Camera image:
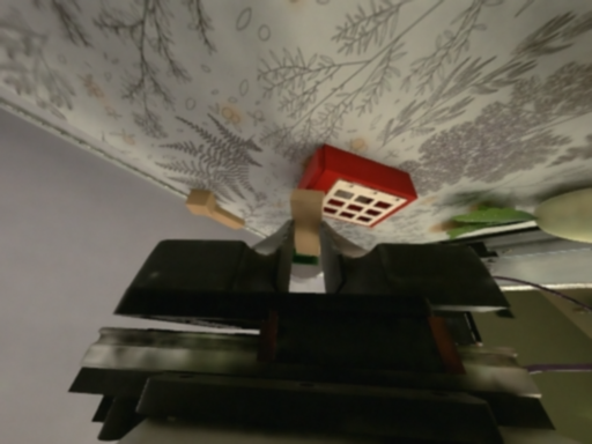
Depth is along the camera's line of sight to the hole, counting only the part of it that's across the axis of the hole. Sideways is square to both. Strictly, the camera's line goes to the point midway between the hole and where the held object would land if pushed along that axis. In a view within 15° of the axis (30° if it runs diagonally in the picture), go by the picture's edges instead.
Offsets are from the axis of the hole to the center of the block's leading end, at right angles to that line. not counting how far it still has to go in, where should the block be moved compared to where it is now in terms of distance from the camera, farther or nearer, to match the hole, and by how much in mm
farther, 5 mm
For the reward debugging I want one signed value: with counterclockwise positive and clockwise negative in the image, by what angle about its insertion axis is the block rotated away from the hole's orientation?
-10°
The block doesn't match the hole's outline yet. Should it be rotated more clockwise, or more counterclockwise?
It should be rotated more counterclockwise.
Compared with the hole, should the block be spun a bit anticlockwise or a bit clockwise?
anticlockwise
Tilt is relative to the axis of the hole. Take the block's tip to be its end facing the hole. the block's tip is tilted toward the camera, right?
yes
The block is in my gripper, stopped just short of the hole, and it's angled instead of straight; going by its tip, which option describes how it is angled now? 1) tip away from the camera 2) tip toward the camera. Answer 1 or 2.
2
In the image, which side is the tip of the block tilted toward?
Right
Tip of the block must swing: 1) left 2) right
1
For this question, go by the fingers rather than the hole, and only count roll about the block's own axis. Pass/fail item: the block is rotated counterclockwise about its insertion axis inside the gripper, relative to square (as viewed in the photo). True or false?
False
